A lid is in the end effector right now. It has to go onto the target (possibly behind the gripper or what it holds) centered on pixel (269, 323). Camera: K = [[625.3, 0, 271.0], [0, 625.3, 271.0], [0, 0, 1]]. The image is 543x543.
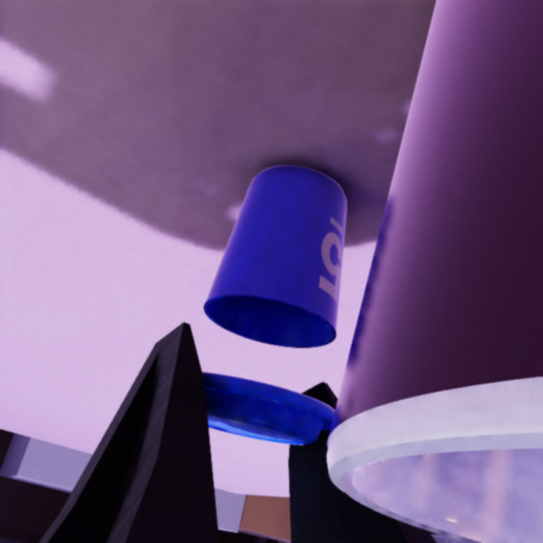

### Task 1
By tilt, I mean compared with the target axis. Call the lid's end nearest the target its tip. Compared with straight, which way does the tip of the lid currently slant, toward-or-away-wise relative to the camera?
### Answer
Toward the camera
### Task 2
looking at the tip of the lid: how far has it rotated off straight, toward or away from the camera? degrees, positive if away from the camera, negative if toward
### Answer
-4°
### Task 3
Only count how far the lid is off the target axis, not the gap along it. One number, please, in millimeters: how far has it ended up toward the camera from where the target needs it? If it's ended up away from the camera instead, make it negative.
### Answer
+3.5 mm
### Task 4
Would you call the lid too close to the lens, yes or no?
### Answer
Yes
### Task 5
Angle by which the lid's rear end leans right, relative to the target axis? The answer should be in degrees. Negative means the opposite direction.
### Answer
0
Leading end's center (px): [250, 395]
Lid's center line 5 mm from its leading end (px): [245, 418]
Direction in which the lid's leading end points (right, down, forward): [0.21, -0.92, 0.35]
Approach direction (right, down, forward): [0.21, -0.89, 0.41]
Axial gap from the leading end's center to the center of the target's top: 17.8 mm
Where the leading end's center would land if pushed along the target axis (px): [268, 317]
